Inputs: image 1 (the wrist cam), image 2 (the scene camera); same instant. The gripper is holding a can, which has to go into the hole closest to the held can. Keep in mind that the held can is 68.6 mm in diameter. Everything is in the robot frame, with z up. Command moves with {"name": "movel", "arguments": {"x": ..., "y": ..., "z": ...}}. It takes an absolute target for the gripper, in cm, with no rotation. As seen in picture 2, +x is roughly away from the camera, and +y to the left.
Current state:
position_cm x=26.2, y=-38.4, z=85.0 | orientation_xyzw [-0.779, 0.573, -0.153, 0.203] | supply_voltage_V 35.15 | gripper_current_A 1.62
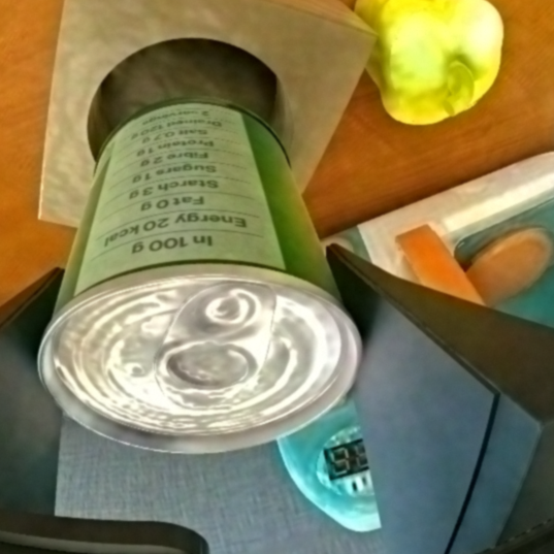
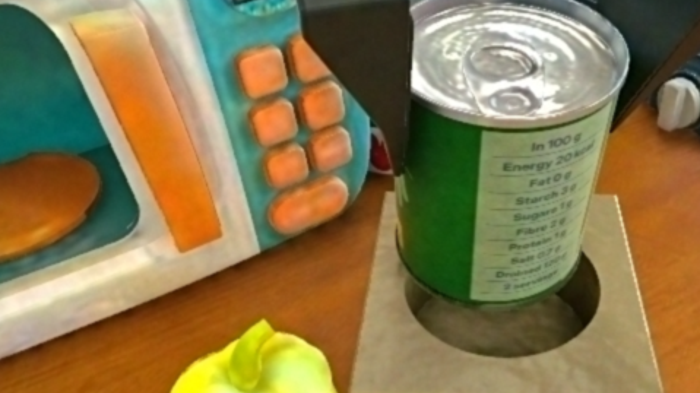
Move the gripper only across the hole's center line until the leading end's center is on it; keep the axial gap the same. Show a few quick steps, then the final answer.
Now at x=26.2, y=-38.4, z=85.0
Move by x=-1.7, y=-0.4, z=0.0
x: 26.2 - 1.7 = 24.5
y: -38.4 - 0.4 = -38.8
z: 85.0 + 0.0 = 85.0
So: {"name": "movel", "arguments": {"x": 24.5, "y": -38.8, "z": 85.0}}
